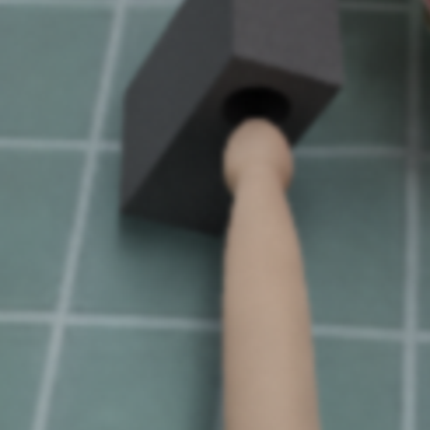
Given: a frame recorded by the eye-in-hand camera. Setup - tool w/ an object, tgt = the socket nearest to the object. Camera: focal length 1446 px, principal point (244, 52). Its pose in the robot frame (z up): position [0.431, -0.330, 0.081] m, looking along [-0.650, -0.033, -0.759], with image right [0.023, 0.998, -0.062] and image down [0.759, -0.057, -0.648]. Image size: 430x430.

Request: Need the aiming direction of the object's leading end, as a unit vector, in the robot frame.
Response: [-0.96, -0.02, -0.28]
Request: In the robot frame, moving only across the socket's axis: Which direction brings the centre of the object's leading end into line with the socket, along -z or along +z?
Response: +z
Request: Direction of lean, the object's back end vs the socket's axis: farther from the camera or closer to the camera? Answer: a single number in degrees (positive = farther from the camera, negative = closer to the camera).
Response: -16.0
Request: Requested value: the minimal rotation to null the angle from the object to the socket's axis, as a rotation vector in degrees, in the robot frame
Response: [0, 16, -1]
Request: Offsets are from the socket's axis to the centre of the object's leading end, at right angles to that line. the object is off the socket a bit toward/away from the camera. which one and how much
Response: away, 5 mm
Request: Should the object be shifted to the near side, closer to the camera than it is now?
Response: Yes
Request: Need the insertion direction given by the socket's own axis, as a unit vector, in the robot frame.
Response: [-1.00, 0.00, 0.00]
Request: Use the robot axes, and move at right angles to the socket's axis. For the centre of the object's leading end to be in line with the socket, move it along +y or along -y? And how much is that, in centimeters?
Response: 0.0 cm
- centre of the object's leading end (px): (256, 131)
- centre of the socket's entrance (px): (255, 108)
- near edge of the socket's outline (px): (255, 86)
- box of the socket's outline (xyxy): [220, 86, 290, 130]
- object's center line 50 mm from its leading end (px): (264, 294)
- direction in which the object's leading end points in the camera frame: [-0.03, -0.55, 0.83]
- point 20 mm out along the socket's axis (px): (258, 186)
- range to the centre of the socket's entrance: 30.3 cm
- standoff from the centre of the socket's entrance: 0.2 cm
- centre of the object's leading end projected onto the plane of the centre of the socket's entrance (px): (255, 123)
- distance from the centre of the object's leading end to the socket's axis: 0.5 cm
